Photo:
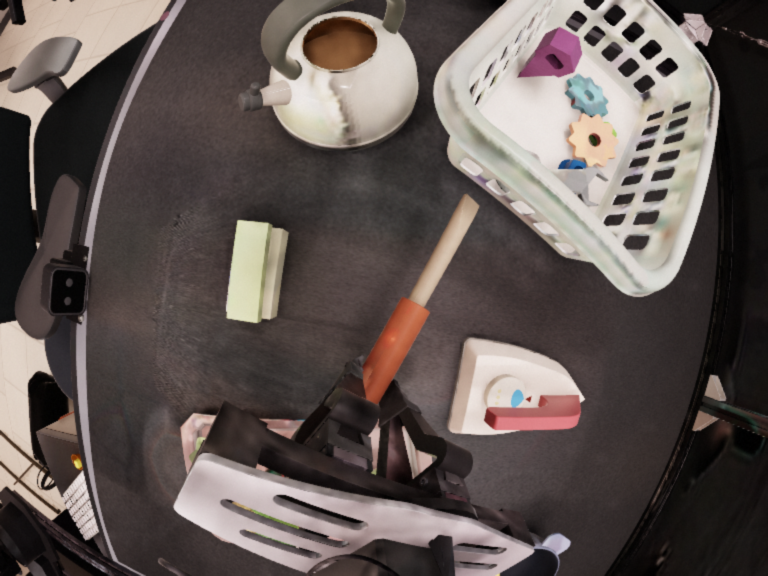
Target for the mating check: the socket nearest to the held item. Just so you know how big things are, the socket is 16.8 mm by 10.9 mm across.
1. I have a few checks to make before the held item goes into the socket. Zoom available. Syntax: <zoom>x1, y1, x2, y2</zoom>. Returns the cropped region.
<zoom>360, 10, 670, 320</zoom>
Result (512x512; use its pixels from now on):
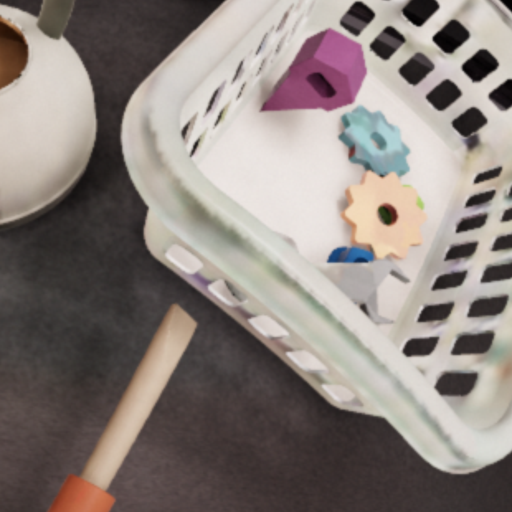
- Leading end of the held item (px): (185, 313)
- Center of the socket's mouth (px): (321, 85)
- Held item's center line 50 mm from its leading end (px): (127, 421)
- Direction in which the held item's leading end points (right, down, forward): [0.49, -0.87, 0.08]
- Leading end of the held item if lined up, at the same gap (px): (192, 321)
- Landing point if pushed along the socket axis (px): (316, 77)
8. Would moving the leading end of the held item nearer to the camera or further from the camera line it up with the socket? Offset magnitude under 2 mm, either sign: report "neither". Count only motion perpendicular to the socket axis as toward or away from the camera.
Further
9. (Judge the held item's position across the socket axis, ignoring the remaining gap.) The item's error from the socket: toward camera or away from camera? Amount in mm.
Toward camera, 3.6 mm.
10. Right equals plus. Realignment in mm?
4.1 mm
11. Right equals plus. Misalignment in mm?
-4.1 mm
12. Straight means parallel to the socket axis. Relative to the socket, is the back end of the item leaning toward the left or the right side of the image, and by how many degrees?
Toward the right side, 2 degrees
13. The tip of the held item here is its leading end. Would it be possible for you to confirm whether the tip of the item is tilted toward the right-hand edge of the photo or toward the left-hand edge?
It is tilted toward the left-hand edge.
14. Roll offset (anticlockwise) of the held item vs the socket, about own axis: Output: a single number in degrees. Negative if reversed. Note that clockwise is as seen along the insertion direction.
-5
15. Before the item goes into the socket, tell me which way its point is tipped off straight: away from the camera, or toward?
Away
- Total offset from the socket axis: 5.4 mm
